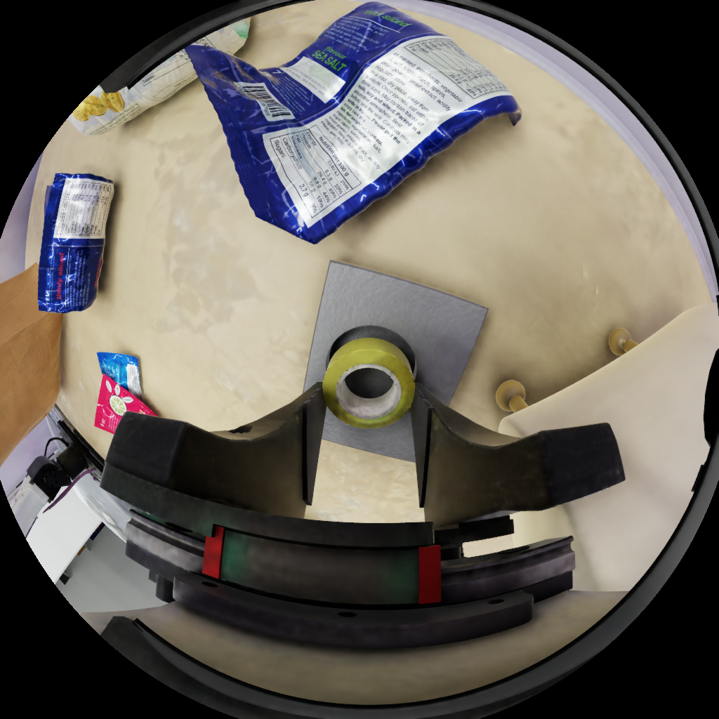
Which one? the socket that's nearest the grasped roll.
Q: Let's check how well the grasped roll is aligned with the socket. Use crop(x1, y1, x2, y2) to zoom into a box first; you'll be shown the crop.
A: crop(280, 300, 430, 450)
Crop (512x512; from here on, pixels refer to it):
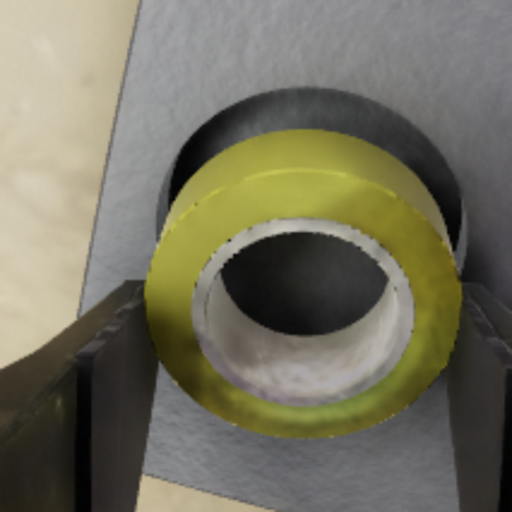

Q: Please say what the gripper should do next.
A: Swing the grasped roll's rear end 3.6° to the left and 2.6° nearer to the camera, pivoting on its leading end. Shift the grasped roll 3.4 mm nearer to the camera. Then push it straight in.
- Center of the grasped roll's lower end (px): (305, 264)
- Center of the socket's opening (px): (309, 239)
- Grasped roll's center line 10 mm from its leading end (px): (303, 294)
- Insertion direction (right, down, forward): [0.11, -0.37, 0.92]
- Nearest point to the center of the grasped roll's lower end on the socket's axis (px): (308, 246)
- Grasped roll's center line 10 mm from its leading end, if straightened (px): (300, 291)
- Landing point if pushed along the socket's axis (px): (306, 257)
